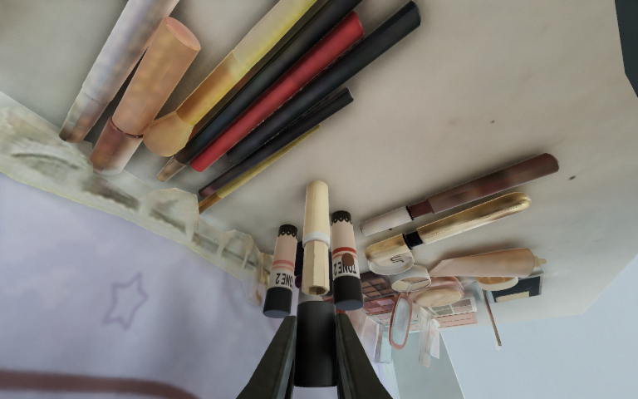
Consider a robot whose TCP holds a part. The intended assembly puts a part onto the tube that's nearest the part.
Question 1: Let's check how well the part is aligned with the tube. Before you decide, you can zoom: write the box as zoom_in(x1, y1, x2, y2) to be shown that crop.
zoom_in(240, 249, 390, 399)
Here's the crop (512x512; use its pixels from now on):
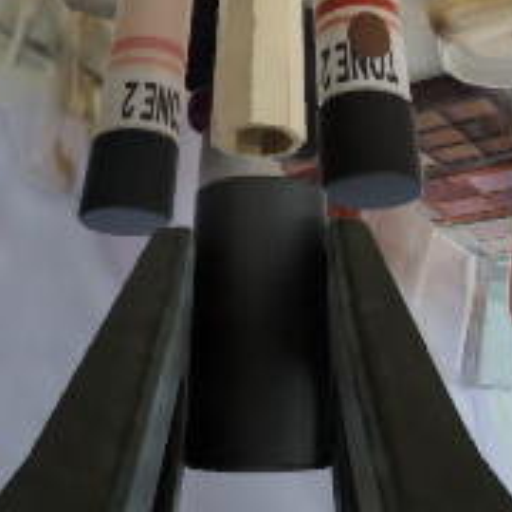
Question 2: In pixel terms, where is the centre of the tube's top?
(258, 142)
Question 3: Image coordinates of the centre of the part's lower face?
(260, 188)
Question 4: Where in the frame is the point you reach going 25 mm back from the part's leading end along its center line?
(259, 419)
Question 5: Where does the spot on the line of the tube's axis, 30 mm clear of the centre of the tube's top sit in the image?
(253, 402)
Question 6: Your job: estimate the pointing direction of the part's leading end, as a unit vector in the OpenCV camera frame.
[0.00, -0.78, 0.62]
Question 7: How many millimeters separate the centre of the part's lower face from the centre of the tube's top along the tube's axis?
6 mm
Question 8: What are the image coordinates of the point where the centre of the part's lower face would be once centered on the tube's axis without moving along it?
(257, 188)
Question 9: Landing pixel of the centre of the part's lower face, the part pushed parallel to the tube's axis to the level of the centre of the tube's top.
(261, 142)
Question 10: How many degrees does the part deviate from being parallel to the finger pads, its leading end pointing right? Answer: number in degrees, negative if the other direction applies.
0
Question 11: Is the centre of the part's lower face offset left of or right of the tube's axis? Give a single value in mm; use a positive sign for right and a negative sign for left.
0
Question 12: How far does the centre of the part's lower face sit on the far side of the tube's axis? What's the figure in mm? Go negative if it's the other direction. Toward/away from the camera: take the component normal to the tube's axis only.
0
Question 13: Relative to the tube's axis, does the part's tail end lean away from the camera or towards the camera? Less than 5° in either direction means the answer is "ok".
Away
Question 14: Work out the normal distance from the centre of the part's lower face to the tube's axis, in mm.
0 mm
